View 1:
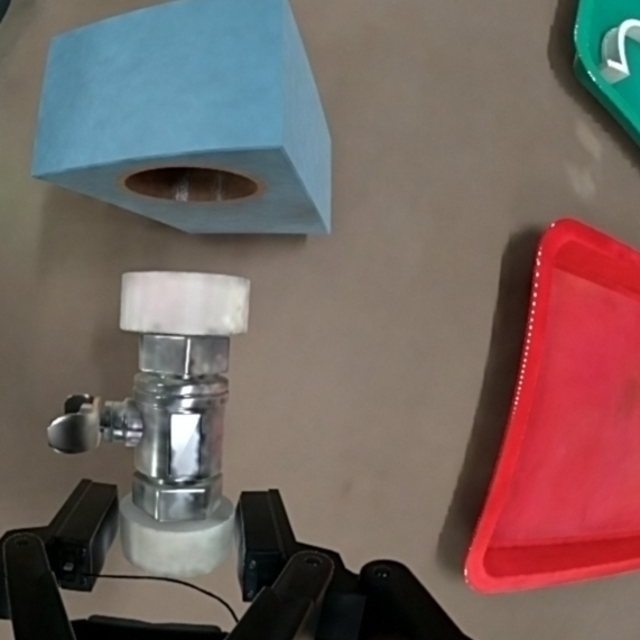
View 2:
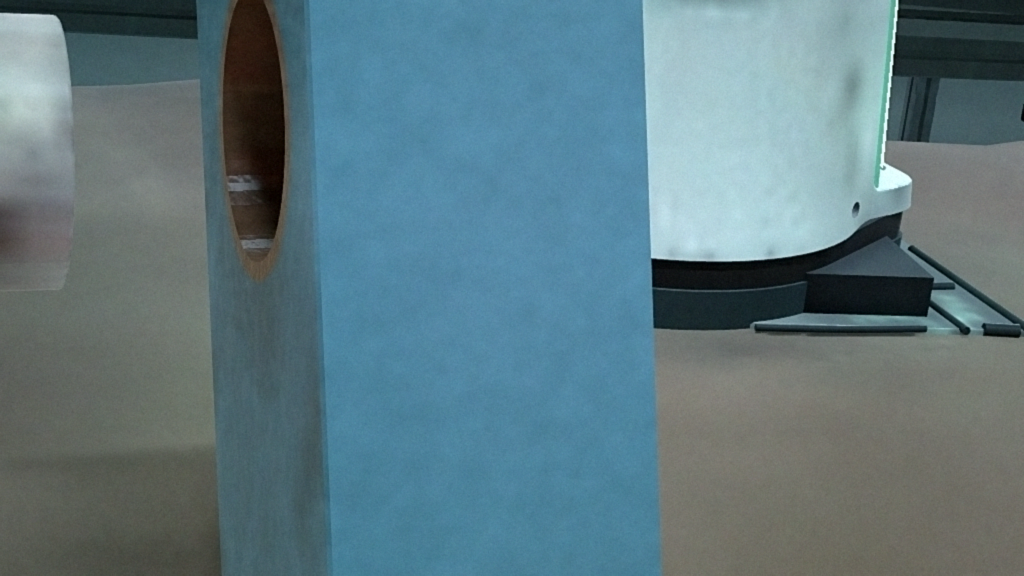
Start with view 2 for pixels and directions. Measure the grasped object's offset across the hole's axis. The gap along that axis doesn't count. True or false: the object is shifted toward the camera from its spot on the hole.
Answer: False

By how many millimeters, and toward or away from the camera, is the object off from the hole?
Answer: 1.6 mm away from the camera.

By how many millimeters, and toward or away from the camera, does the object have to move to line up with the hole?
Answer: 1.6 mm toward the camera.

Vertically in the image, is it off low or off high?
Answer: Low

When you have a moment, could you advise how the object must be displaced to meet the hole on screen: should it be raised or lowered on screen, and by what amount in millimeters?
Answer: Raised, 3.9 mm
